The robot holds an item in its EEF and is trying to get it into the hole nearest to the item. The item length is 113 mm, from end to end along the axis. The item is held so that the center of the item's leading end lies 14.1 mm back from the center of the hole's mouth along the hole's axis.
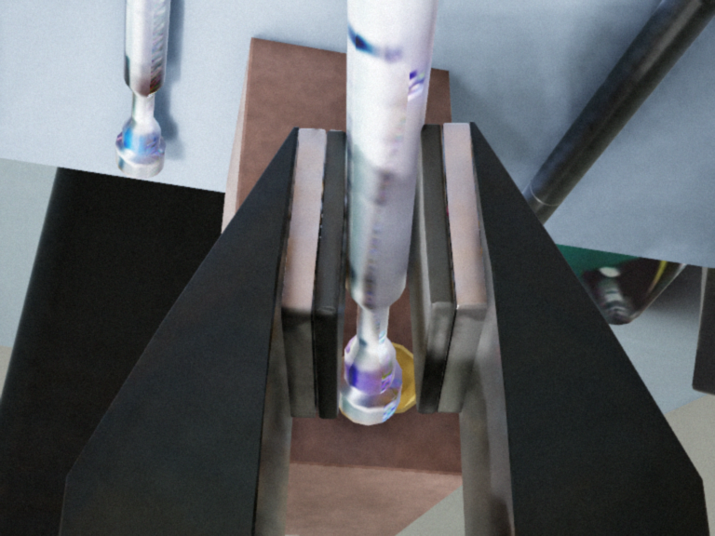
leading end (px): (367, 394)
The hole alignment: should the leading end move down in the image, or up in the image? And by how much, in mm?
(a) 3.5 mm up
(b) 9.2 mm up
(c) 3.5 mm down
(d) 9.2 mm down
b
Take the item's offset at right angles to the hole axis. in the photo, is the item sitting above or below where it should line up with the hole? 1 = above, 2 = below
2
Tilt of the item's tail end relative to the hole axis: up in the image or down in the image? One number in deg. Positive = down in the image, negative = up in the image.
-5
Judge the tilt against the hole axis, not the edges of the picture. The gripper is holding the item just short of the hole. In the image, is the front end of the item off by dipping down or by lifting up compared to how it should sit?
down
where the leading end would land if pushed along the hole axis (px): (348, 422)
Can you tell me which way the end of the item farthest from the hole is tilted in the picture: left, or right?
Left
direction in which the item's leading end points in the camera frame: [-0.01, 0.55, 0.83]
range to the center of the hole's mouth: 15.6 cm
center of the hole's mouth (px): (386, 376)
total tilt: 13 deg
